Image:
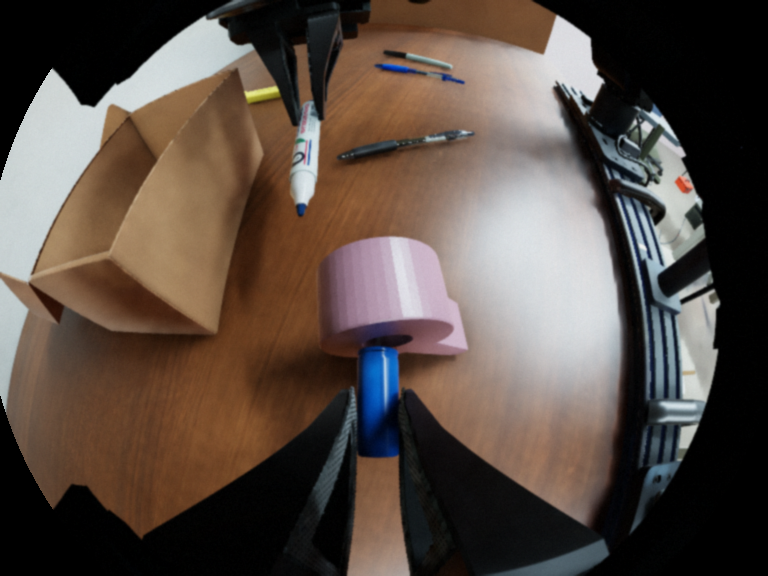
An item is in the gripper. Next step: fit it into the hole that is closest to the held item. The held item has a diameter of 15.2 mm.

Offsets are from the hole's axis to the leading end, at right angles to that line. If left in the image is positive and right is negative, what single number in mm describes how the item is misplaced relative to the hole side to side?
+4.2 mm
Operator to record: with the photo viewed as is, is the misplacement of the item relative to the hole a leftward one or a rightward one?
Leftward
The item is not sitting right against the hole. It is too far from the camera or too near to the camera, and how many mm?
Too near to the camera, by 2.7 mm.
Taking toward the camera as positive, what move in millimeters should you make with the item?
-2.7 mm
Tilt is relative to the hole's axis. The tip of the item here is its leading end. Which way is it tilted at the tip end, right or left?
right
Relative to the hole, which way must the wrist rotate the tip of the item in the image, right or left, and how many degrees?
Left, 7 degrees
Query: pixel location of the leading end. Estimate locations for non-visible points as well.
[377, 352]
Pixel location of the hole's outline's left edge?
[361, 345]
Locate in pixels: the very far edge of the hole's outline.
[388, 348]
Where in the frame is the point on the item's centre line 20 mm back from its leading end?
[377, 406]
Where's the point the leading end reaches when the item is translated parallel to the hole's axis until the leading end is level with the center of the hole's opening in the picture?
[376, 342]
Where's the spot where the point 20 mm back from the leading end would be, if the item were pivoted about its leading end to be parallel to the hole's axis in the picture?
[384, 405]
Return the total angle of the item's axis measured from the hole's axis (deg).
8
